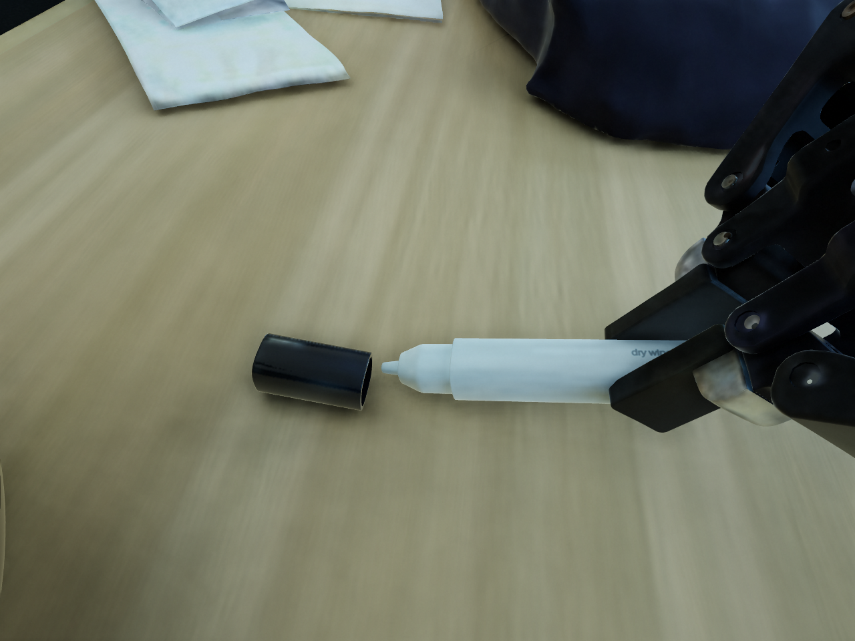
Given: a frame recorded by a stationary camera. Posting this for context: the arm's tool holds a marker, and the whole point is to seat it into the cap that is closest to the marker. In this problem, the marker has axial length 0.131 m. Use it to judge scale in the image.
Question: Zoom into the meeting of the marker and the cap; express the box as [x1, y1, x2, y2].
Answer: [330, 290, 490, 450]
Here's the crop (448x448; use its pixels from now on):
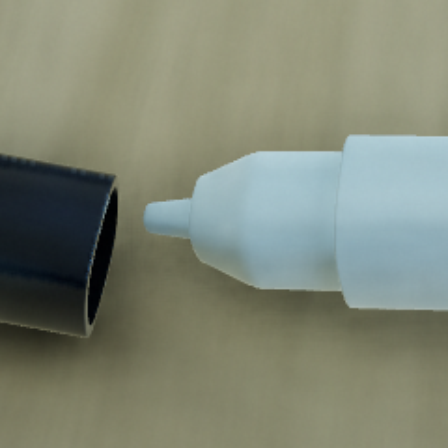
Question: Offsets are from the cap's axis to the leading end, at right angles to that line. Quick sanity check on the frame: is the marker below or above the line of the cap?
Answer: Above
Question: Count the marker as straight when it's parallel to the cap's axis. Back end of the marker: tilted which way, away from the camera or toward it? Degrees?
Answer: Toward the camera, 13°
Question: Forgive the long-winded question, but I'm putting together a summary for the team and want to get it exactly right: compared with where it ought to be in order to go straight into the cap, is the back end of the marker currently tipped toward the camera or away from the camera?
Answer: Toward
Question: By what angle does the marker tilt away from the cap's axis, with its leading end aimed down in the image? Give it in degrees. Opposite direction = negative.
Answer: 9
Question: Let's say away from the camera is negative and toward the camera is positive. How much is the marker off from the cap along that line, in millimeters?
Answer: -3.1 mm
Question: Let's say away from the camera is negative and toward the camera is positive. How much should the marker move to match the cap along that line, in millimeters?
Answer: +3.1 mm
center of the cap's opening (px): [102, 256]
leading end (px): [143, 218]
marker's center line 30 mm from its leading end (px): [391, 222]
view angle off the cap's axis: 83 deg
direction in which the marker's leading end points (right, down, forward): [-0.97, 0.00, 0.23]
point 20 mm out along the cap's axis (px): [270, 287]
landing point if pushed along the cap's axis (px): [114, 212]
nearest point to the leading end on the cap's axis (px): [132, 262]
